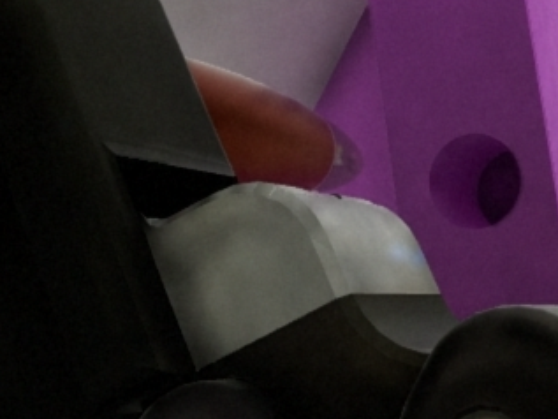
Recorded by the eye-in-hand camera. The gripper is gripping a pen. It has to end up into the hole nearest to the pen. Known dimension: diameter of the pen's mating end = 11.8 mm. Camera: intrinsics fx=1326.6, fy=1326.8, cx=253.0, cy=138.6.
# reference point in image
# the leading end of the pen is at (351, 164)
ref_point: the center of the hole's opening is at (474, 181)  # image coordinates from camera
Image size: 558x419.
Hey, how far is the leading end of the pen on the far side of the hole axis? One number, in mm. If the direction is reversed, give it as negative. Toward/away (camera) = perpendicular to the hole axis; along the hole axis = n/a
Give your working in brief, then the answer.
Leading end at (351, 164), hole at (474, 181)
Gap along the axis ≈ 32.1 mm
Pushed straight in, it lands at (436, 183)
Its miss has a component of 36.4 px away from the camera
Scale that way ≈ 6.46 px/mm
Offset = 36.4 / 6.46 = 5.6 mm
=> 5.6
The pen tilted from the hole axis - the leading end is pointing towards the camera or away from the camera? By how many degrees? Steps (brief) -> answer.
If it were straight, the pen would be seen about 24° from end-on
It's seen about 25° from end-on
Its tail end leans 25 - 24 = 1° away from the camera, so its leading end points towards the camera
=> towards, 1 degree
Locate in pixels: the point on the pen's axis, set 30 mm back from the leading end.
(238, 136)
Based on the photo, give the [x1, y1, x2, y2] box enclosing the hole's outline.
[429, 133, 520, 229]
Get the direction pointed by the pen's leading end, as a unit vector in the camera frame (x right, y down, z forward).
[0.47, 0.12, 0.88]
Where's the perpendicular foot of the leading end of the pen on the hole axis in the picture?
(394, 161)
